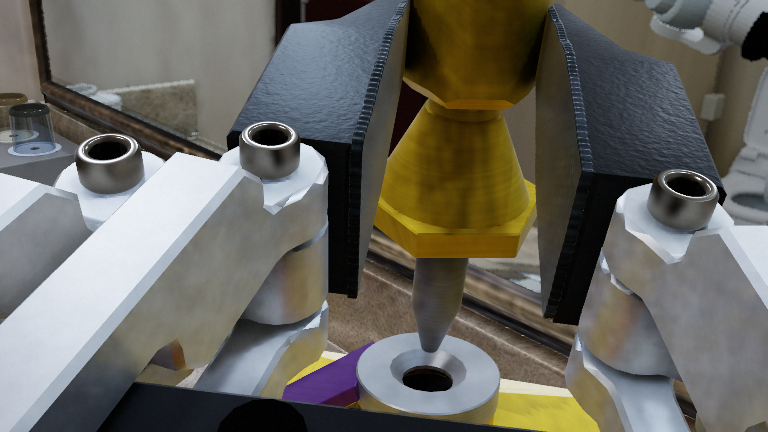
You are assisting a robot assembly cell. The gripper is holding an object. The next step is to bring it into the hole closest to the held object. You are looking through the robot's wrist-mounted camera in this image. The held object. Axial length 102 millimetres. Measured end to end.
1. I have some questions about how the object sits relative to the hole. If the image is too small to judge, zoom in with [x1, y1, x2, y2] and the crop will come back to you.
[330, 220, 540, 430]
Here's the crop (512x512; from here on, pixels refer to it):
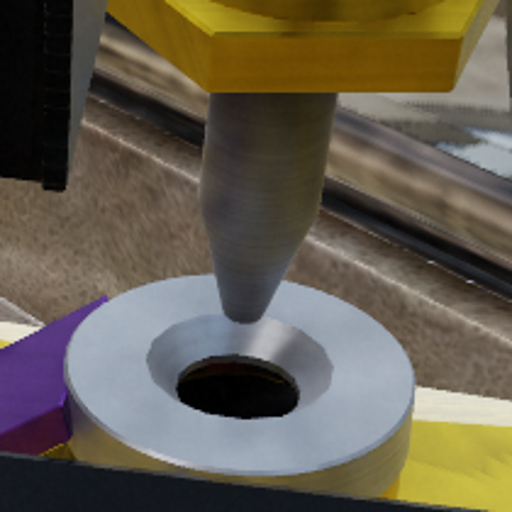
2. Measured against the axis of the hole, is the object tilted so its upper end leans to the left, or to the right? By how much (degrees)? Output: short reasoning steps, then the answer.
Leading end at [243, 309]
20 mm back along its center line: [270, 119]
If it were straight, that would be at [257, 97]
The difference has a component of 13.8 px to the right
At about 12.48 px/mm, that's 13.8 / 12.48 = 1.1 mm
Its upper end leans asin(1.1 / 20) = 3° that way, so its leading end points to the left
So: right, 3°
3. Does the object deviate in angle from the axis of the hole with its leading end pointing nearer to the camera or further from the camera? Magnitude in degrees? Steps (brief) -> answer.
Leading end at [243, 309]
20 mm back along its center line: [270, 119]
If it were straight, that would be at [257, 97]
The difference has a component of 17.7 px nearer to the camera
At about 5.35 px/mm, that's 17.7 / 5.35 = 3.3 mm
Its upper end leans asin(3.3 / 20) = 9° that way, so its leading end points further from the camera
So: further, 9°
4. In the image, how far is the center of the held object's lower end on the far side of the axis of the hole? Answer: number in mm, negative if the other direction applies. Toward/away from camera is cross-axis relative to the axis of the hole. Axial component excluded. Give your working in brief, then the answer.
Leading end at [243, 309], hole at [239, 363]
Gap along the axis ≈ 4.4 mm
Pushed straight in, it lands at [240, 353]
Its miss has a component of 10.7 px further from the camera
Scale that way ≈ 6.52 px/mm
Offset = 10.7 / 6.52 = 1.6 mm
So: 1.6
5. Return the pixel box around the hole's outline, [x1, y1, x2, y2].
[153, 317, 324, 414]
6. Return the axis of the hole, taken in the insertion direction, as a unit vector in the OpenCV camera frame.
[-0.04, 0.93, 0.37]
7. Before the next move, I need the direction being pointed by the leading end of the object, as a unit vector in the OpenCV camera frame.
[-0.07, 0.85, 0.52]
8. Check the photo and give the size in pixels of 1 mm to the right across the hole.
11.7
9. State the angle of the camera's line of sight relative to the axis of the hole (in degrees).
57°
